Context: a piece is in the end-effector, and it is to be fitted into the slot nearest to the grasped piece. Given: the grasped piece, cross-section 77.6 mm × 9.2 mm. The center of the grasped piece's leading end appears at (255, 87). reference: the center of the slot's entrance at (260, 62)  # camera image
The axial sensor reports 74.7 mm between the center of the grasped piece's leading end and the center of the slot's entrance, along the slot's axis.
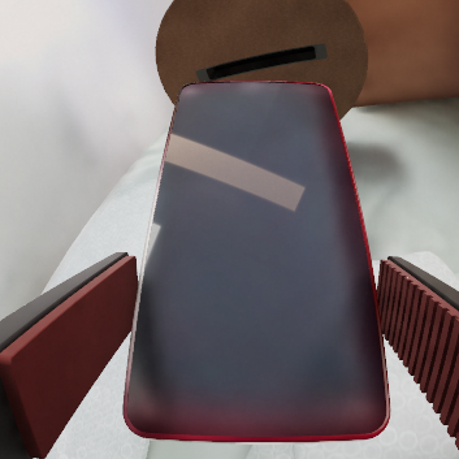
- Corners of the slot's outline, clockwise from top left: (205, 69), (313, 46), (316, 58), (210, 80)
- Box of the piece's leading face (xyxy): [187, 82, 322, 96]
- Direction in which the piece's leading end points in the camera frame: [0.02, -0.92, 0.39]
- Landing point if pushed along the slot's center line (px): (263, 48)

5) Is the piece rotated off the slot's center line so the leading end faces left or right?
Left

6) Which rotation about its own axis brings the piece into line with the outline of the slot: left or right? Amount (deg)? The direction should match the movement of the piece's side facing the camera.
Left, 16°

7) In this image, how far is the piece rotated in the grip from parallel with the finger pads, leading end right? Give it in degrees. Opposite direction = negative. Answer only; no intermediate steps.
-1

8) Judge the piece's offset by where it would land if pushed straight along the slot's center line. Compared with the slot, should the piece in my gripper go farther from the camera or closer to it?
It should go farther from the camera.

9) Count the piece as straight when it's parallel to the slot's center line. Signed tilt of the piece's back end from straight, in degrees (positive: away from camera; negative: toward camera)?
+7°

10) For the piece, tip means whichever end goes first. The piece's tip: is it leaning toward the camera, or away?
toward
